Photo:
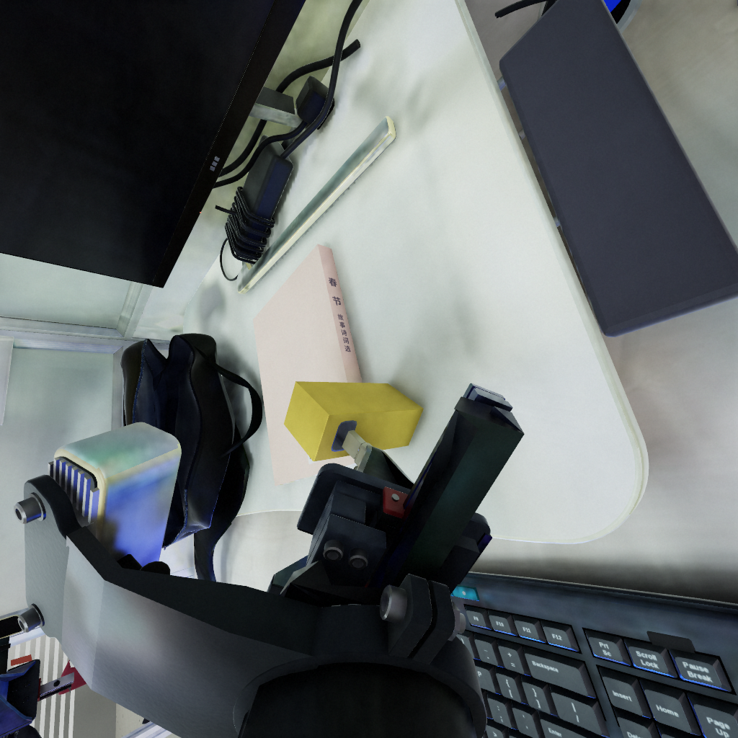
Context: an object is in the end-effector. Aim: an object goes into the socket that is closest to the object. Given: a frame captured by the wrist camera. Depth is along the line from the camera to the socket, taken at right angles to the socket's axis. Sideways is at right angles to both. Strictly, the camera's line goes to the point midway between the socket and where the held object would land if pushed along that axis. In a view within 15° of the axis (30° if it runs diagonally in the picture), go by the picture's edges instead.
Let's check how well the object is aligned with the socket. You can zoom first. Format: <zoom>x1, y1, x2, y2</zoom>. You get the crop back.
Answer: <zoom>300, 380, 400, 480</zoom>
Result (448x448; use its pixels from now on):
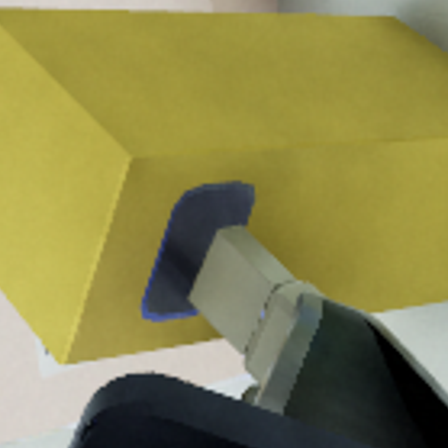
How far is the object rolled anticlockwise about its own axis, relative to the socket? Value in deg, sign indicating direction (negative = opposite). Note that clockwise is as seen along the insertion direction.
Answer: 0
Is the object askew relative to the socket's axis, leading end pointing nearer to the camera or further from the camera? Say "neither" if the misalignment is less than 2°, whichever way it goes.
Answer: nearer
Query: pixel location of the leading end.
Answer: (213, 261)
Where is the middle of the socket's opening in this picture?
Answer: (198, 251)
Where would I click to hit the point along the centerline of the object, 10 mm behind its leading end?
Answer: (260, 308)
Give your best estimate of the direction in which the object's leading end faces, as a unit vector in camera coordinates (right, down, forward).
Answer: [-0.65, -0.50, 0.57]
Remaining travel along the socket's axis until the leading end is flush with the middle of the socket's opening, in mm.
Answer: 2.9 mm
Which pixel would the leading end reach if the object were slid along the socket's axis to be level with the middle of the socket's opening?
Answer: (201, 249)
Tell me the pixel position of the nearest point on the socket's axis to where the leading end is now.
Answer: (210, 263)
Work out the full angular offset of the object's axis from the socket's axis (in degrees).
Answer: 9
